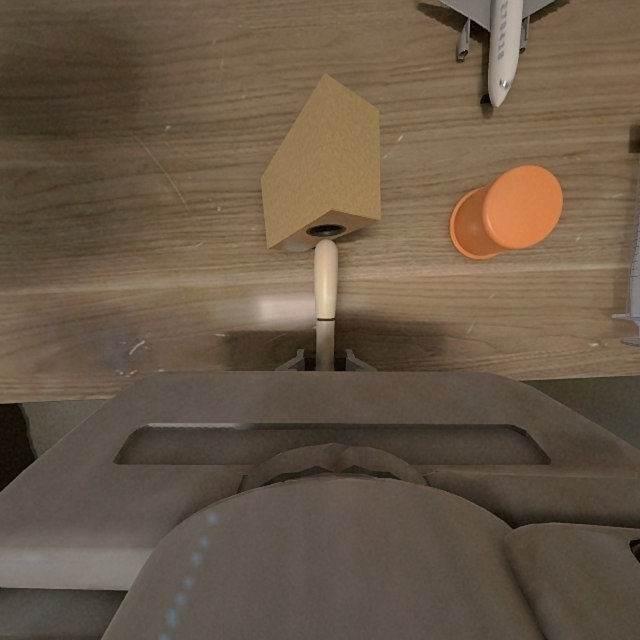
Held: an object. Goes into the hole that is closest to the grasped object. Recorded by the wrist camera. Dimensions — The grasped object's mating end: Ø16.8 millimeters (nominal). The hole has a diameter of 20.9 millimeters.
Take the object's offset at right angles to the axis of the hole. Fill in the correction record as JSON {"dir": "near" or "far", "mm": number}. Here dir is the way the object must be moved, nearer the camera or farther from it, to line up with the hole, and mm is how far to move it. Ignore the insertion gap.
{"dir": "near", "mm": 14.3}
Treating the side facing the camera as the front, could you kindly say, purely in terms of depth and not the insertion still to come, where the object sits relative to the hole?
Behind it
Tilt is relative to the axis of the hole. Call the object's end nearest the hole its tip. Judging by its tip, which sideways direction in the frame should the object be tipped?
Left
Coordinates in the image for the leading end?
(326, 239)
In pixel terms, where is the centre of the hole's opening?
(326, 231)
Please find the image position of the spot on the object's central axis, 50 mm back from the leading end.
(325, 311)
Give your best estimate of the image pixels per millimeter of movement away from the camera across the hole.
0.5
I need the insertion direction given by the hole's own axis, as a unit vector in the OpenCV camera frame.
[-0.06, -0.99, -0.15]
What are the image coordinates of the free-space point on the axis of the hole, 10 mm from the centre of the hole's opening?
(326, 247)
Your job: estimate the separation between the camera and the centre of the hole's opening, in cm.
13.4 cm
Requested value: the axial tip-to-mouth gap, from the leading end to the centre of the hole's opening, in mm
1.6 mm
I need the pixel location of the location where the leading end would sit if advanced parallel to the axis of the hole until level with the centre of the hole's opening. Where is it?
(326, 237)
